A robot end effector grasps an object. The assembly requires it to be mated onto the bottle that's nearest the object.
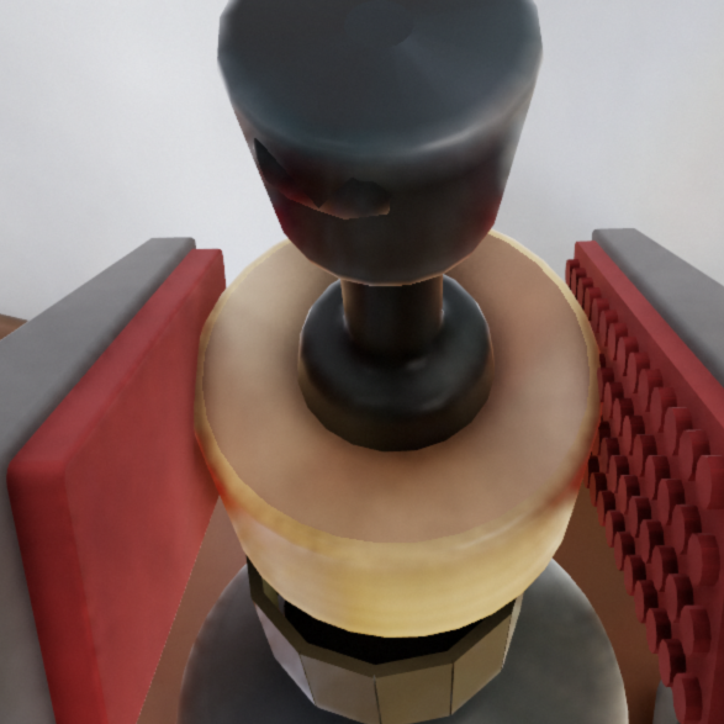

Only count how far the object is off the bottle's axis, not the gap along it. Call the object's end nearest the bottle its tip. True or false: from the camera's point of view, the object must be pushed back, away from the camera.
False
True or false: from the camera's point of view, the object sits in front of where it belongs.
False
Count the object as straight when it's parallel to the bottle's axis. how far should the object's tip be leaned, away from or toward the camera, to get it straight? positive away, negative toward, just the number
-4°
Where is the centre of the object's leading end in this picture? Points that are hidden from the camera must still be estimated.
(401, 475)
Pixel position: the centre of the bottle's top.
(386, 538)
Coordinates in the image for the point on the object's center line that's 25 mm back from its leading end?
(395, 346)
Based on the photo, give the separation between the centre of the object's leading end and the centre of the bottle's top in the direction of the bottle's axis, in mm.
5
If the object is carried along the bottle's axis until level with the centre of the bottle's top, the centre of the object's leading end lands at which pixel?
(402, 495)
